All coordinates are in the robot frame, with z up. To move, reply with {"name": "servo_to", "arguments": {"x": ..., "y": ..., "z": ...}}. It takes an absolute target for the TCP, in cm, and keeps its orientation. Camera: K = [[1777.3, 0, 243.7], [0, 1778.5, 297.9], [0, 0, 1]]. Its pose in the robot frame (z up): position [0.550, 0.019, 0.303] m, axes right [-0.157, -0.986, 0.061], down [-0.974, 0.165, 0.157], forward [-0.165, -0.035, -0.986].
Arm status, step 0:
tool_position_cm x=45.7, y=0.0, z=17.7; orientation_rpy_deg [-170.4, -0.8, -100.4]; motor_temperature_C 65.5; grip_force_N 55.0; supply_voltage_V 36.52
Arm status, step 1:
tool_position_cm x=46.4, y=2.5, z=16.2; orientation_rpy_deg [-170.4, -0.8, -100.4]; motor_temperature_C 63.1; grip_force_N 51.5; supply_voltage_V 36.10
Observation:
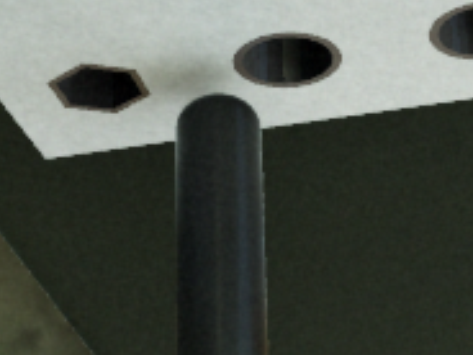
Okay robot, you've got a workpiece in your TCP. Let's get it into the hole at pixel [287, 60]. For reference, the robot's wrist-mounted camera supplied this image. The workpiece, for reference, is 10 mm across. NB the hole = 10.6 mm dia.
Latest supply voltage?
36.10 V

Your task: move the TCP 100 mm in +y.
{"name": "servo_to", "arguments": {"x": 46.4, "y": 12.5, "z": 16.2}}

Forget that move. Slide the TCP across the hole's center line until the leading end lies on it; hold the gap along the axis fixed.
{"name": "servo_to", "arguments": {"x": 46.4, "y": 1.7, "z": 16.5}}
